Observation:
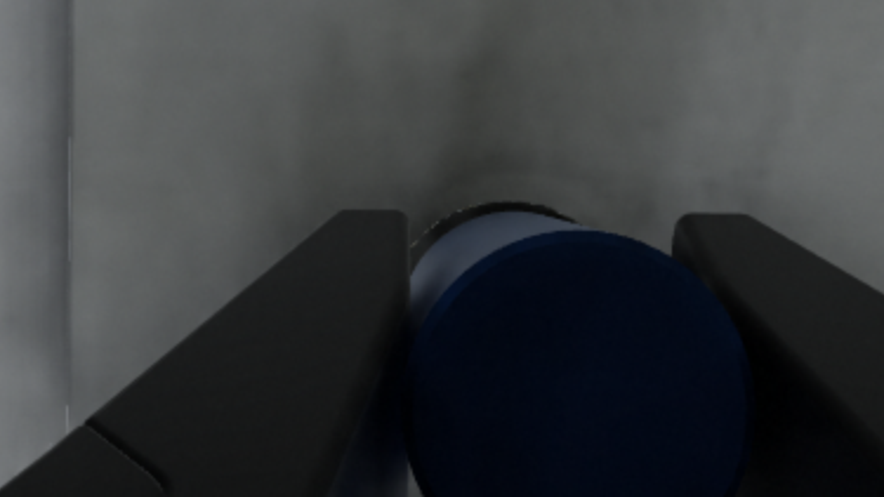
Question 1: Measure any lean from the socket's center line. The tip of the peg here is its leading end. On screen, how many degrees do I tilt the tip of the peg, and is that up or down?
7.2°, up

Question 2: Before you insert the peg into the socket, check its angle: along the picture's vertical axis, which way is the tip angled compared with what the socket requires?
Down
